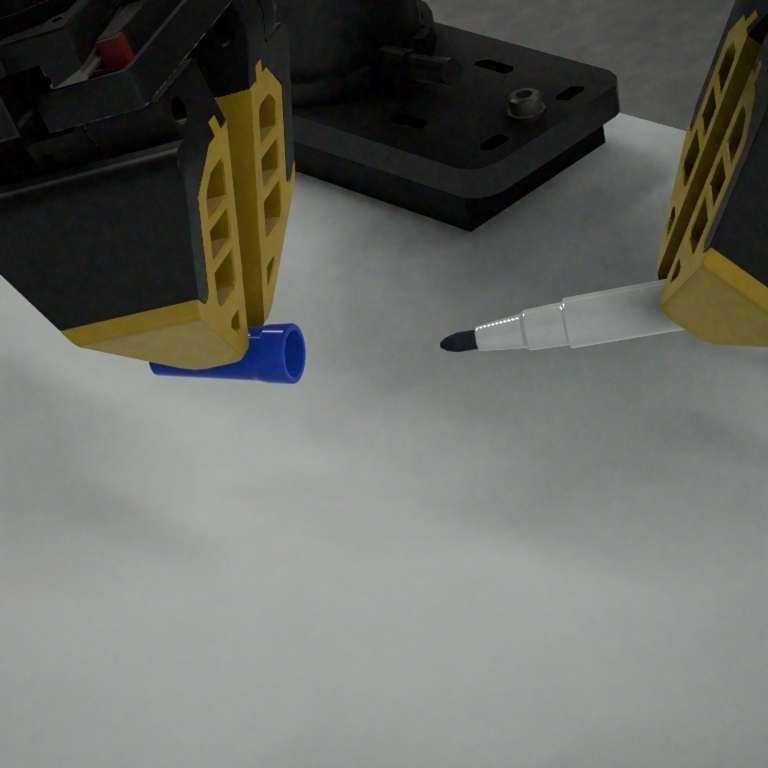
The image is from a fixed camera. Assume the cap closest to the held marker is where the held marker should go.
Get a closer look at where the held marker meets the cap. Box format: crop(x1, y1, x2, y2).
crop(190, 90, 590, 490)
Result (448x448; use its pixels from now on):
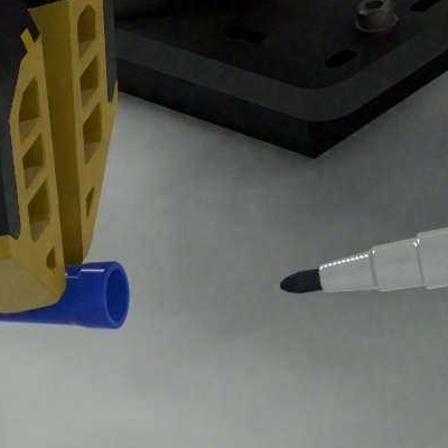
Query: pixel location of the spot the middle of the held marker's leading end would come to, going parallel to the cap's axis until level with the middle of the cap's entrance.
[126, 287]
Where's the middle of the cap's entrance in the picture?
[116, 295]
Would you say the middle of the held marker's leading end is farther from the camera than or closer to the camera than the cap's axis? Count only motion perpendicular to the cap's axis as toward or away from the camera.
farther
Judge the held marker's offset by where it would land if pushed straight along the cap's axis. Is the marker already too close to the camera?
No
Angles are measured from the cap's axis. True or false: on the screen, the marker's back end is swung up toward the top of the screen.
True
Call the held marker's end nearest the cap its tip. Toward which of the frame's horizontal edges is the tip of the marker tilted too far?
Toward the bottom edge
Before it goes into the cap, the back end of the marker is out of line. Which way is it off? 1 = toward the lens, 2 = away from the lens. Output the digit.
2
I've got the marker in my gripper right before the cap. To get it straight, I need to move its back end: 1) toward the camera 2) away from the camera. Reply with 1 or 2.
1
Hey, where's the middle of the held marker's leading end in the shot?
[280, 286]
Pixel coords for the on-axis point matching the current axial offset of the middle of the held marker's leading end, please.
[271, 294]
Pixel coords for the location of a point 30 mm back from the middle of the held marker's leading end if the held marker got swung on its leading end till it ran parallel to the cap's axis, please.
[422, 285]
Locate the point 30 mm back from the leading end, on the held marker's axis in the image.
[426, 260]
